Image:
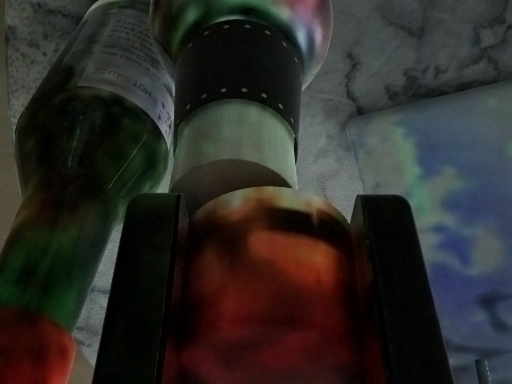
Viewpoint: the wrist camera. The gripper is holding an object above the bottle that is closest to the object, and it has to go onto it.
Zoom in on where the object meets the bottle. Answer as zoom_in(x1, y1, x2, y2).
zoom_in(160, 74, 470, 384)
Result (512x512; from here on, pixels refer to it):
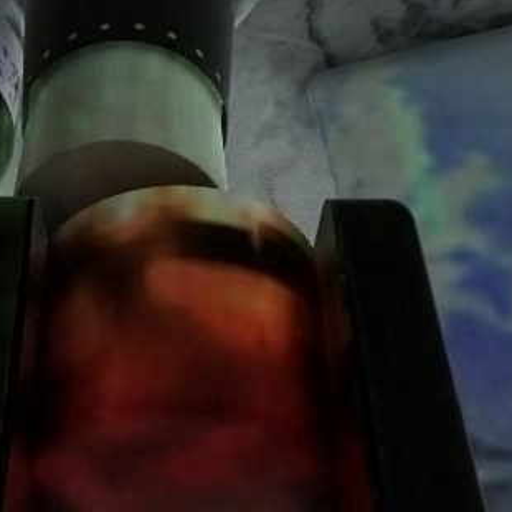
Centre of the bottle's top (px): (120, 231)
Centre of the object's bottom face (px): (178, 285)
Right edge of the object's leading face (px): (318, 287)
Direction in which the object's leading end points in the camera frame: [0.01, -0.70, 0.72]
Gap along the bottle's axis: 8 mm
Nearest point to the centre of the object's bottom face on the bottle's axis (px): (117, 288)
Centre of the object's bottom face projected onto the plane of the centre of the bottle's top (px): (176, 228)

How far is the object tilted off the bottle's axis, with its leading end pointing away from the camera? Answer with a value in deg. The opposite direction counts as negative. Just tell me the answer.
-6

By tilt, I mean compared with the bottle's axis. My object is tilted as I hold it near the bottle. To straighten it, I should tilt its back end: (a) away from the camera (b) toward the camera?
b

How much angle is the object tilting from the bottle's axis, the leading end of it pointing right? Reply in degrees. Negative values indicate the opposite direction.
1

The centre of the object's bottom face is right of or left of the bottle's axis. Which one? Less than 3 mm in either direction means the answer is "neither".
Right

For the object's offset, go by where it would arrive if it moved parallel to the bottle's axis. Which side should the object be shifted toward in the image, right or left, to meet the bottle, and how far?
Left, 5 mm

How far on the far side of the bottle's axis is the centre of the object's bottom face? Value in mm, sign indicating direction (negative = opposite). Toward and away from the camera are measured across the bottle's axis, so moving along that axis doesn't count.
0
